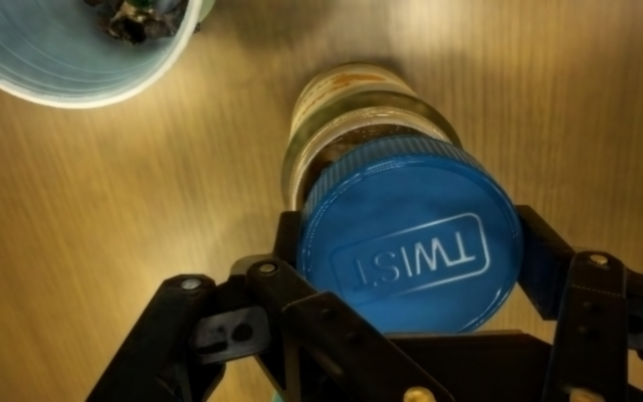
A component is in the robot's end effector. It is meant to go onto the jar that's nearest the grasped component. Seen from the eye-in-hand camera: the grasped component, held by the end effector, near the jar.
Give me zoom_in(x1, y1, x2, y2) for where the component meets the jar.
zoom_in(210, 0, 590, 380)
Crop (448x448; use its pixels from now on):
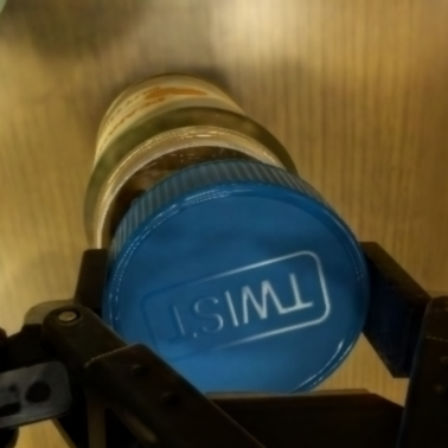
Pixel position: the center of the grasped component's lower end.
x=225, y=276
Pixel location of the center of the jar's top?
x=201, y=244
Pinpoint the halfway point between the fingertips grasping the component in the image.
x=223, y=263
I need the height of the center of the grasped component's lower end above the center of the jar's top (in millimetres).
6
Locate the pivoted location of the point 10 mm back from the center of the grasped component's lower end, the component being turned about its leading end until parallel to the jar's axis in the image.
x=231, y=292
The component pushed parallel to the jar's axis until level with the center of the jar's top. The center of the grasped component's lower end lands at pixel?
x=222, y=268
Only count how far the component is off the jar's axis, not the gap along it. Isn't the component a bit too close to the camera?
No
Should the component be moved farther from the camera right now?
No
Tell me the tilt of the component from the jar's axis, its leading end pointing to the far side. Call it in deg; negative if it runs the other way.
0
